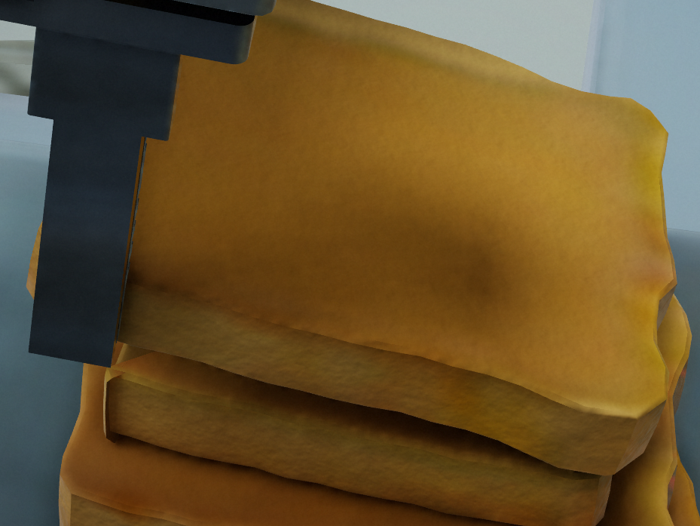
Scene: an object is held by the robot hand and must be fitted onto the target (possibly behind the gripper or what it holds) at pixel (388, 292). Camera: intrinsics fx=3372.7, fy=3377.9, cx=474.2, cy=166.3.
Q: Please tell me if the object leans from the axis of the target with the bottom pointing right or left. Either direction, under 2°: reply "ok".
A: Left

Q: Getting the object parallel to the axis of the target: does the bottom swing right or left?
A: Right

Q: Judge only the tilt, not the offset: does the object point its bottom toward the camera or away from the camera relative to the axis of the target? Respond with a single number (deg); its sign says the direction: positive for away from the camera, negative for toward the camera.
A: 0

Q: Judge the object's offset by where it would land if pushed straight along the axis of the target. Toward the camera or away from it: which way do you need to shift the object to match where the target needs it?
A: Away

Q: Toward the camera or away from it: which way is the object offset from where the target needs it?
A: Toward

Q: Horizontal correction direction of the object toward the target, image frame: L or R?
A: R

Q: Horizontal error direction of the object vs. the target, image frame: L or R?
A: L
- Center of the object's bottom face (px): (368, 241)
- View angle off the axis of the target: 48°
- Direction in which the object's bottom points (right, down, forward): [-0.25, 0.74, 0.63]
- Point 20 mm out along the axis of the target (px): (398, 193)
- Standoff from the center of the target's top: 10.9 mm
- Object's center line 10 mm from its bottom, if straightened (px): (372, 191)
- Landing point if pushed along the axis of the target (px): (362, 295)
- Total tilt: 9°
